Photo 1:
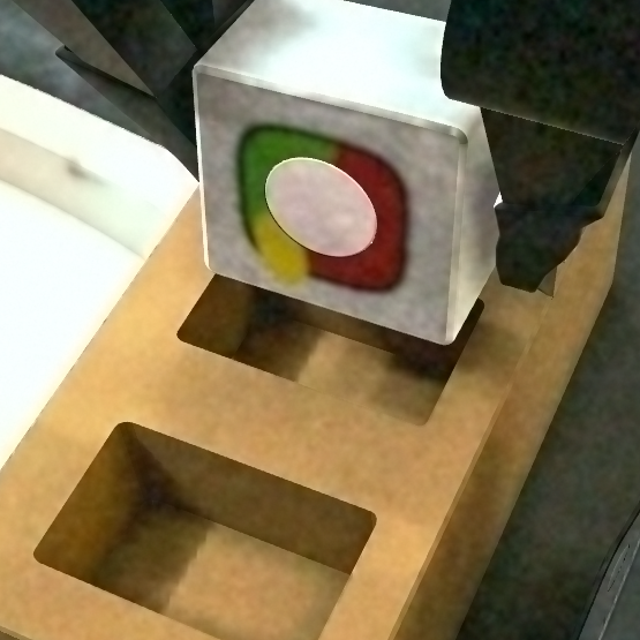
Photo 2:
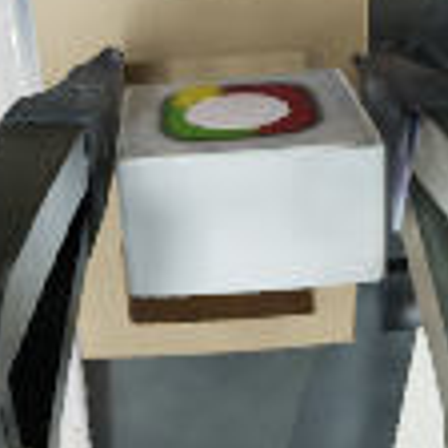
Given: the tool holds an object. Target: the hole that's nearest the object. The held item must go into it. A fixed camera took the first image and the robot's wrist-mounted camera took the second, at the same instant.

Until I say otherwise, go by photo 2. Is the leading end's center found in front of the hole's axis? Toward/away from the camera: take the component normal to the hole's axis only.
Yes
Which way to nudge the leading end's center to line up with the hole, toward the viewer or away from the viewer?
Away
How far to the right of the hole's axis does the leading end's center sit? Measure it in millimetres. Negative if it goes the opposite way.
+3.5
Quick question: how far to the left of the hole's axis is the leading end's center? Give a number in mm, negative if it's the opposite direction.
-3.5
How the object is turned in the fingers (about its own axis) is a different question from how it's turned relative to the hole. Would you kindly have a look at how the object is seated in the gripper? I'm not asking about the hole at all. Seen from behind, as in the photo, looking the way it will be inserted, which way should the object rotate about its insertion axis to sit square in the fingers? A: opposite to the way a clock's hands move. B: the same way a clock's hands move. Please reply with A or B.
B
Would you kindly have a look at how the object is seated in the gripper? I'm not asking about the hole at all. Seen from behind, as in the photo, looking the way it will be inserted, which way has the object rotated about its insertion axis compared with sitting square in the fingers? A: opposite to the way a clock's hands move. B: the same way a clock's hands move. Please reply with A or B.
A
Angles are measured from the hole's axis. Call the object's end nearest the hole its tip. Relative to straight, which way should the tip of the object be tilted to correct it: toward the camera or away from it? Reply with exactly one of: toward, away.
toward
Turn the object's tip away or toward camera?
toward
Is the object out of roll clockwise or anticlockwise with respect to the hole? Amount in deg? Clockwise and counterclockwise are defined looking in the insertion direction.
Anticlockwise, 1 degree
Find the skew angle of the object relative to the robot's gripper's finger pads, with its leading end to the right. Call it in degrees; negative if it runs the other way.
0
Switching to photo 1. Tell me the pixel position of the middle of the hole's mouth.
(330, 320)
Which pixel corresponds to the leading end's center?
(354, 264)
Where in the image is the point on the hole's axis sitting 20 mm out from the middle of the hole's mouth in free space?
(321, 232)
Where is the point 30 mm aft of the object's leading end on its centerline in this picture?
(356, 90)
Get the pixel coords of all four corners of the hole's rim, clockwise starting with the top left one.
(247, 223), (487, 301), (424, 428), (172, 339)
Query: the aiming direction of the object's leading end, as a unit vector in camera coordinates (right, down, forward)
[-0.02, 0.72, 0.69]
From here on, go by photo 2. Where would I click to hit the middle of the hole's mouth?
(214, 116)
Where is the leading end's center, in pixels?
(236, 132)
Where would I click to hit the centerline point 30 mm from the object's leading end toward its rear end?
(248, 207)
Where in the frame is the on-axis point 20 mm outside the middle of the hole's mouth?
(220, 174)
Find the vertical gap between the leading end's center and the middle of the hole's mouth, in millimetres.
11.4 mm
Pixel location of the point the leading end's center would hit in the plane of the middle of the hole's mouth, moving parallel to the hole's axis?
(231, 102)
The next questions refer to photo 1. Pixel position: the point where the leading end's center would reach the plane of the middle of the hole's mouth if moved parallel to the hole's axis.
(358, 312)
